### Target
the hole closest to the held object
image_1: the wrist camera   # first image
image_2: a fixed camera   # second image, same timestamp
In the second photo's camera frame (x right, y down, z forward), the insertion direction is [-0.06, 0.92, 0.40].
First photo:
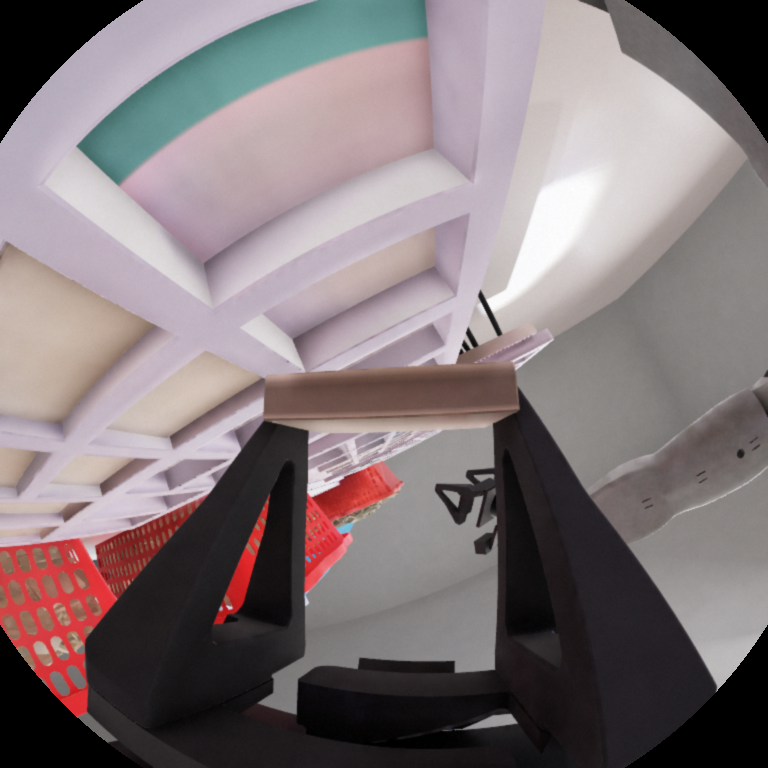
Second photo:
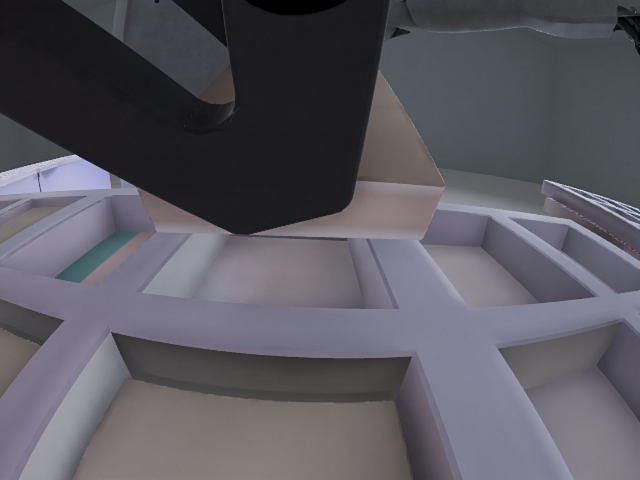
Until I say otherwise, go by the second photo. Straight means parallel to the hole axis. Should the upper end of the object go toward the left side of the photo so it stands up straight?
No
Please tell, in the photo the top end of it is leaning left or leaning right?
left
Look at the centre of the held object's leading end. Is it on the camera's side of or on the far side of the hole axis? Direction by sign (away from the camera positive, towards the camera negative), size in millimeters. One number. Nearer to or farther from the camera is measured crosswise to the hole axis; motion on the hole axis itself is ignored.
-4.7
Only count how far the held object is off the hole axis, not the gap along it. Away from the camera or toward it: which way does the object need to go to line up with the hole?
away
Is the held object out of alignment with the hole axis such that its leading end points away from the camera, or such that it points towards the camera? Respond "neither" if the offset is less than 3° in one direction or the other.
away
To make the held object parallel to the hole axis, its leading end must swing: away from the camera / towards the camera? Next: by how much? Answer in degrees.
towards, 25°
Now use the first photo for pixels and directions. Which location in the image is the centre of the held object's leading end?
(393, 387)
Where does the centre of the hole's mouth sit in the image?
(369, 305)
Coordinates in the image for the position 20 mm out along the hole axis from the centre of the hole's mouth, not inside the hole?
(404, 369)
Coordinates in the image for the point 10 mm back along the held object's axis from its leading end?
(394, 426)
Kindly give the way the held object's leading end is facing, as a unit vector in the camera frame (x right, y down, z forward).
[-0.02, -0.97, 0.22]
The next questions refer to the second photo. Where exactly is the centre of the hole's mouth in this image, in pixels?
(279, 231)
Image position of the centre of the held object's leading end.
(296, 138)
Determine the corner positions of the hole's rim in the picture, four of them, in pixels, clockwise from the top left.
(227, 197), (351, 202), (397, 308), (138, 292)
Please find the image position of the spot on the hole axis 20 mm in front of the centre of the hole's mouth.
(280, 144)
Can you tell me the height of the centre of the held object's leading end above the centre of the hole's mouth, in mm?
21.8 mm
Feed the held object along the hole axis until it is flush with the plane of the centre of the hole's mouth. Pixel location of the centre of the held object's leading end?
(293, 240)
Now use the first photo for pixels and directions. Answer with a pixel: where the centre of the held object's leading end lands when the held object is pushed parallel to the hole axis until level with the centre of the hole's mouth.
(358, 318)
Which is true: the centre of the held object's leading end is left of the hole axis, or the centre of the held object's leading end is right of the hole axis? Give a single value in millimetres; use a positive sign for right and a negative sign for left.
-4.5
